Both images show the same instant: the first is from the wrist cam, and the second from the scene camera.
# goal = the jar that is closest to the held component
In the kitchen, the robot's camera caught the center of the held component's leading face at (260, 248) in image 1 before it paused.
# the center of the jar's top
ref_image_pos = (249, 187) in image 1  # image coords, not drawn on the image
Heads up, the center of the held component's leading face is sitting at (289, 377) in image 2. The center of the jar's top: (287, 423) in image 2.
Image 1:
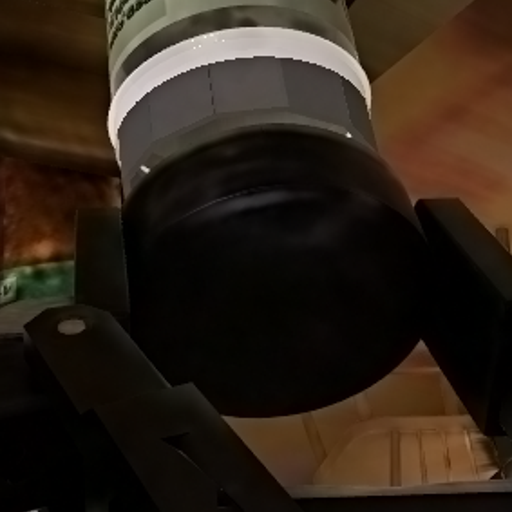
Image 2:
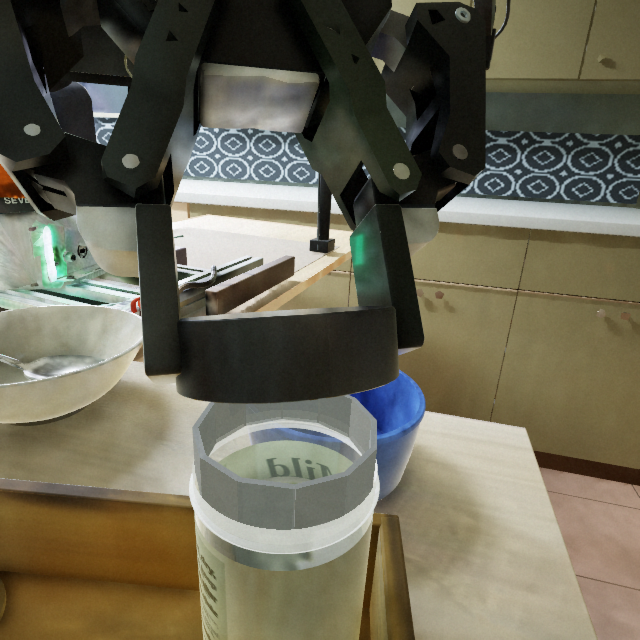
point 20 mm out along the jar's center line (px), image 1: (264, 287)
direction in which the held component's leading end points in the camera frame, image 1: [-0.04, -0.61, 0.79]
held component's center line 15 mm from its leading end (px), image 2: (285, 315)
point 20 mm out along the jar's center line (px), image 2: (289, 350)
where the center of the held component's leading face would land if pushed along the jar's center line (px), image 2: (288, 423)
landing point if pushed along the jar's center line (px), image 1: (251, 187)
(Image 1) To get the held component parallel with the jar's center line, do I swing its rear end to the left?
yes
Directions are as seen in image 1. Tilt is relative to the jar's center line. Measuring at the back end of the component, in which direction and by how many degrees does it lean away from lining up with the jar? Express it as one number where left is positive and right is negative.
-3.0°
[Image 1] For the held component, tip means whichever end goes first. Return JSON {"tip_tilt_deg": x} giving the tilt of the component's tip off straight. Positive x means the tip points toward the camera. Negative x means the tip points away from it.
{"tip_tilt_deg": -18.2}
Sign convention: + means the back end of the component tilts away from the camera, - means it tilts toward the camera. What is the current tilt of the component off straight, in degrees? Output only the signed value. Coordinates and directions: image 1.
-18.2
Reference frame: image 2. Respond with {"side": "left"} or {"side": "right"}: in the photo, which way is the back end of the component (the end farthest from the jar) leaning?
{"side": "left"}
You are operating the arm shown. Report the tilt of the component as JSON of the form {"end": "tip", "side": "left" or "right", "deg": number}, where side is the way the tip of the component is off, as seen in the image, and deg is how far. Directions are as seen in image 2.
{"end": "tip", "side": "right", "deg": 5.1}
